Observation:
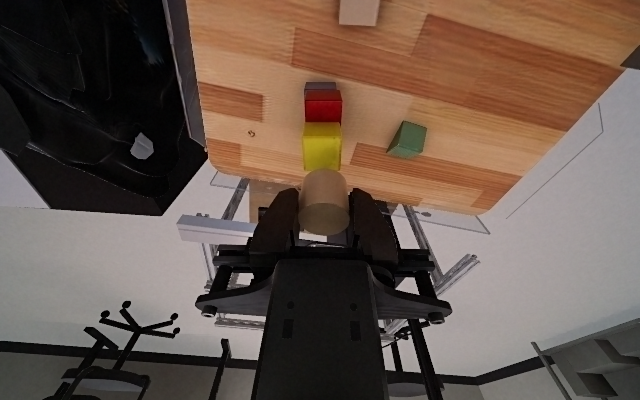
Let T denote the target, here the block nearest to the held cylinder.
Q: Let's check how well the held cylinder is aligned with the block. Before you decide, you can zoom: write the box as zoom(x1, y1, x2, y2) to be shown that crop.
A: zoom(240, 100, 400, 260)
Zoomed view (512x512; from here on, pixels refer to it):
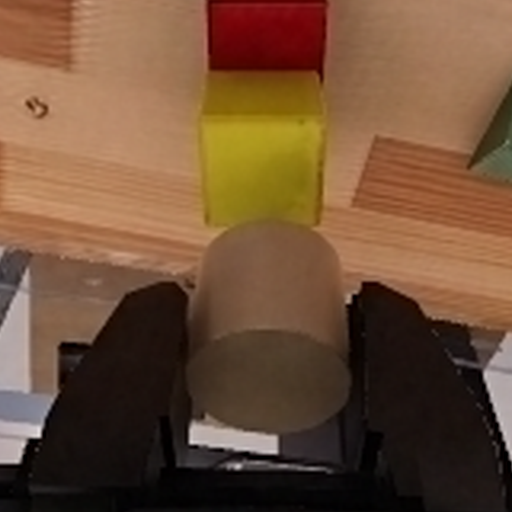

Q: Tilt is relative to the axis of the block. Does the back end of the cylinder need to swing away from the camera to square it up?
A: No

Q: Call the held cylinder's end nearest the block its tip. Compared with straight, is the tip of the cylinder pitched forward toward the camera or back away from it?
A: The tip is pitched forward toward the camera.

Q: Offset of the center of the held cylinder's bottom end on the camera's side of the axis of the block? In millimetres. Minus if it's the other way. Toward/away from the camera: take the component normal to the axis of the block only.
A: -4

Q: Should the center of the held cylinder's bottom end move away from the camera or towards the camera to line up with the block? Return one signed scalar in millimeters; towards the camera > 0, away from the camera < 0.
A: 4
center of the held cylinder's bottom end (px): (270, 275)
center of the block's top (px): (261, 178)
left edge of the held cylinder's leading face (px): (198, 274)
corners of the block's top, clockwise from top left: (195, 120), (325, 118), (320, 230), (204, 230)
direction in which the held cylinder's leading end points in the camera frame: [0.03, -0.71, 0.71]
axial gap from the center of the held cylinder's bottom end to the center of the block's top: 32 mm
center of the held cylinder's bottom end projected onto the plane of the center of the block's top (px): (270, 193)
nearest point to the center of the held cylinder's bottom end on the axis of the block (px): (259, 259)
